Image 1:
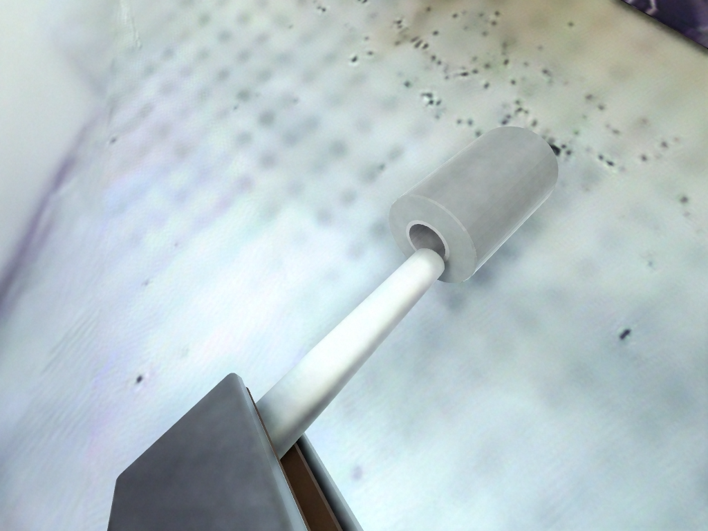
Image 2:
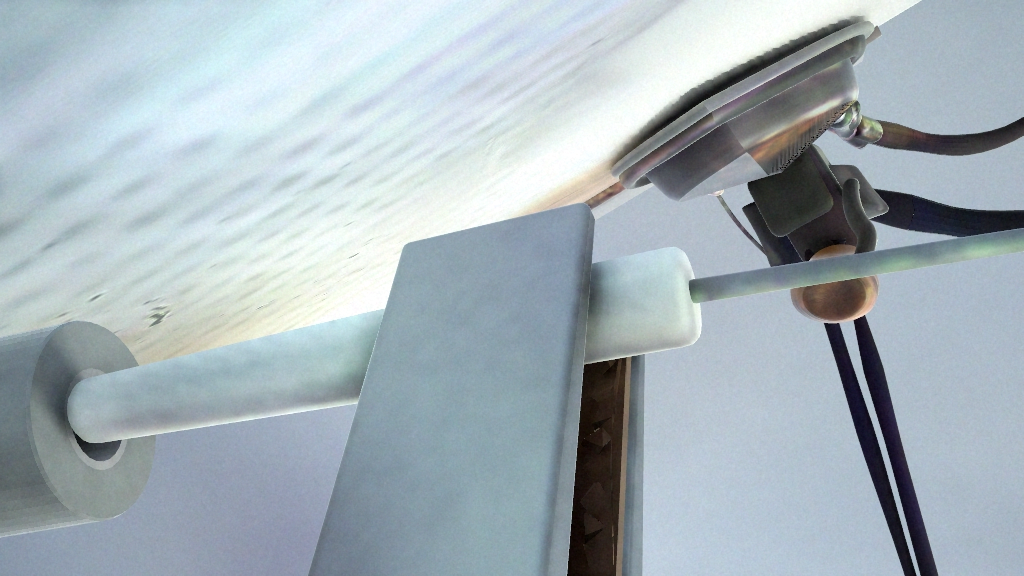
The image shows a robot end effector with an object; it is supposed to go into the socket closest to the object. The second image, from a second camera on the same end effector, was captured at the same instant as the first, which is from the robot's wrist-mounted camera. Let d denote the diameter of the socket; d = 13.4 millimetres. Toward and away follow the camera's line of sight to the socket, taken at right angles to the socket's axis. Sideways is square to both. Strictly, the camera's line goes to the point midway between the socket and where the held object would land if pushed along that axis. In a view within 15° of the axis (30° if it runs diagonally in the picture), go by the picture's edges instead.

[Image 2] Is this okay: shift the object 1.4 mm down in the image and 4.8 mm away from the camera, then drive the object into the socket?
Not yet. Swing the object's rear end 3° away from the camera, pivoting on its leading end. Then make that move, and slide it straight in.
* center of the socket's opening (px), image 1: [426, 242]
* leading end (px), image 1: [432, 258]
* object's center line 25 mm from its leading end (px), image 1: [377, 316]
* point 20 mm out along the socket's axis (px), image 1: [379, 283]
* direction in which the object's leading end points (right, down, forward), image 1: [0.70, -0.64, 0.32]
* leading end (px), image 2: [84, 412]
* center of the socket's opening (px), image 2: [97, 418]
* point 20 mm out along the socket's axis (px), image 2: [208, 397]
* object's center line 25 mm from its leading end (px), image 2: [222, 386]
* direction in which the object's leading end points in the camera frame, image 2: [-0.93, 0.19, 0.33]
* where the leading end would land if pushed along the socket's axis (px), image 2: [77, 413]
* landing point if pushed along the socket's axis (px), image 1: [435, 255]
